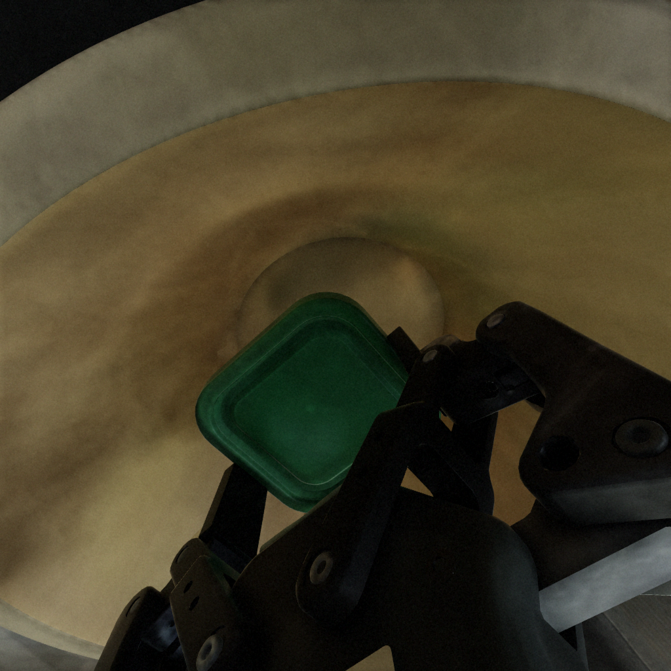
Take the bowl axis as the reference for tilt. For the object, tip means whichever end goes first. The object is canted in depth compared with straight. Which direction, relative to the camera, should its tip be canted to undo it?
Toward the camera
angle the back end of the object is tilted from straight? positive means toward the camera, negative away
+15°
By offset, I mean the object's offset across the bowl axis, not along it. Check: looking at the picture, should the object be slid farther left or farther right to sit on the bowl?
Farther right
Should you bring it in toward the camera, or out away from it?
Out away from it
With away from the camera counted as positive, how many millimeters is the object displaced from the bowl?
-29.6 mm
